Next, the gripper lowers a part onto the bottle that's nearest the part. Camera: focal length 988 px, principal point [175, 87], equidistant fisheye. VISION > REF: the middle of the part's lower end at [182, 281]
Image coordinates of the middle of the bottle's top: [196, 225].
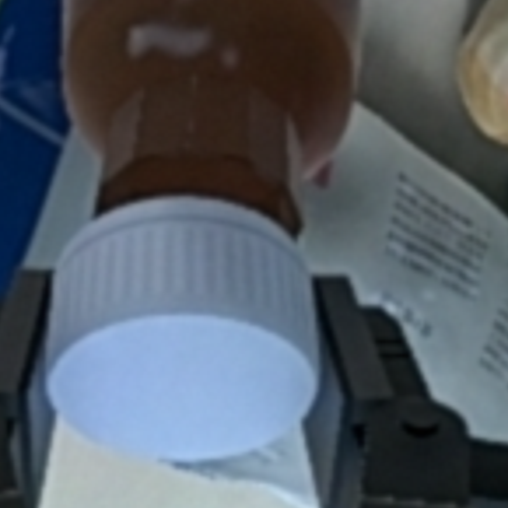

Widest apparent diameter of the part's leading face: 254 px
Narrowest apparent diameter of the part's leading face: 163 px
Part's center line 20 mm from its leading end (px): [182, 391]
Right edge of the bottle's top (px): [301, 234]
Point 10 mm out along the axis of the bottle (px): [192, 274]
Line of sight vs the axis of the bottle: 46.8°
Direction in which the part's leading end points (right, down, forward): [0.00, -0.62, 0.78]
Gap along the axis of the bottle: 8.9 mm
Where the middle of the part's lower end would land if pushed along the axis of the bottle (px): [186, 239]
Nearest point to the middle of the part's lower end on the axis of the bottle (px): [192, 268]
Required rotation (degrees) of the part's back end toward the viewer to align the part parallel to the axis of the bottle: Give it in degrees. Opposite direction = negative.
-0.4
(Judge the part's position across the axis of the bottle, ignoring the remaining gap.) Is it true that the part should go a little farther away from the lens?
No
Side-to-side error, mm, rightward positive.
-1.4 mm
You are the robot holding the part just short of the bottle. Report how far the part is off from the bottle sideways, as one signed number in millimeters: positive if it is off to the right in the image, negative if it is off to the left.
-1.4 mm
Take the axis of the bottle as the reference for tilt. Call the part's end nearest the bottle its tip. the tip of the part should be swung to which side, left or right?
right
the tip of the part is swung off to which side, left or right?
left
